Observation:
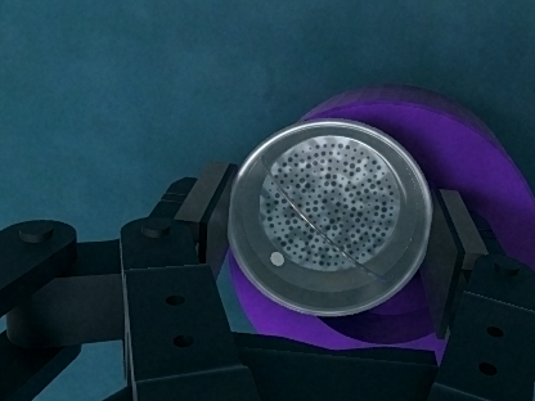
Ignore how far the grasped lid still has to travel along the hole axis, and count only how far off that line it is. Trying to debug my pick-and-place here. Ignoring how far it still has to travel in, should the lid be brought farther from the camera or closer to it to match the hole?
Farther

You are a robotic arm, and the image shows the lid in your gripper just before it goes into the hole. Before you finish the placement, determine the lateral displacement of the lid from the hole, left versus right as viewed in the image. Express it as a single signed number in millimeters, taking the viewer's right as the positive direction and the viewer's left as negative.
-18.2 mm

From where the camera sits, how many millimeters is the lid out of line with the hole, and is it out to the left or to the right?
18.2 mm, to the left

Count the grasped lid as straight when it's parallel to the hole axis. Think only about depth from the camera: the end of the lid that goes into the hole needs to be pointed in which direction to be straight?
Toward the camera

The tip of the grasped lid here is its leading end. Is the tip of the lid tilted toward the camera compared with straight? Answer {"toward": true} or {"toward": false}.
{"toward": false}

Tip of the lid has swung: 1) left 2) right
1

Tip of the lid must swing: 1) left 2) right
2

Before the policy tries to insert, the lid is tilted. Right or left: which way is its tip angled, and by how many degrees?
Left, 7.8 degrees
